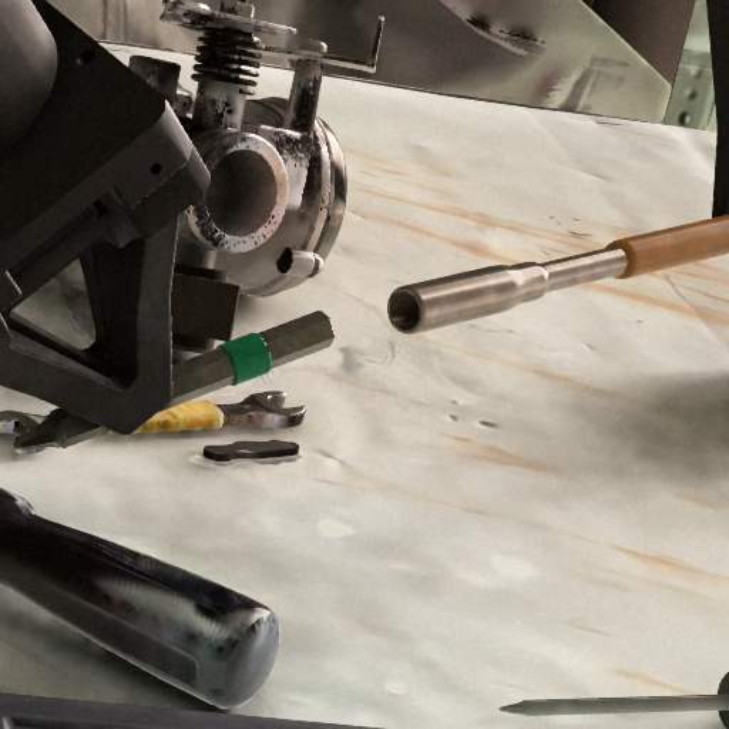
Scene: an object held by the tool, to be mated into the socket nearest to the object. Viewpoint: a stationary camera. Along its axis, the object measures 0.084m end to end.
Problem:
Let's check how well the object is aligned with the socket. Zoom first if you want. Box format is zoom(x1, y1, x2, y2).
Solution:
zoom(250, 200, 520, 470)
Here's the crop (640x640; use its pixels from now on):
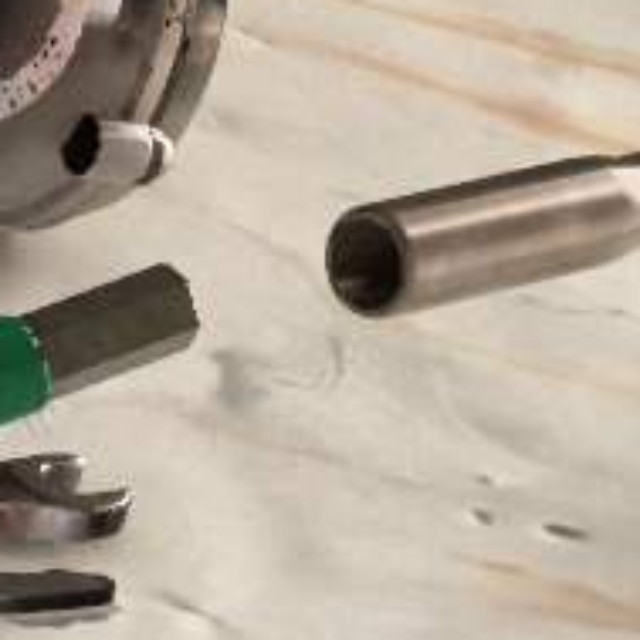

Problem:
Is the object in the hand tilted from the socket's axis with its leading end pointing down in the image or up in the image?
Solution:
up

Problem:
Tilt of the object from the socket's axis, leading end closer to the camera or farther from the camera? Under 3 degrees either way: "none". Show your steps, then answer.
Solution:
If it were straight, the object would be seen about 44° from end-on
It's seen about 65° from end-on
Its rear end leans 65 - 44 = 21° farther from the camera, so its leading end points closer to the camera
So: closer

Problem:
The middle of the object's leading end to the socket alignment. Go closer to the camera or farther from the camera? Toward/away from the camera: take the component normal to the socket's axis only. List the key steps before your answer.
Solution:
Leading end at (182, 302), socket at (366, 264)
Gap along the axis ≈ 31.5 mm
Pushed straight in, it lands at (385, 254)
Its miss has a component of 21.6 px closer to the camera
Scale that way ≈ 7.14 px/mm
Offset = 21.6 / 7.14 = 3.0 mm
So: farther

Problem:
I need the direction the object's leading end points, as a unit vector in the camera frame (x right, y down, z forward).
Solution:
[0.84, -0.33, 0.43]

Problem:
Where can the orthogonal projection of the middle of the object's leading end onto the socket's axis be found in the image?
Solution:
(162, 313)
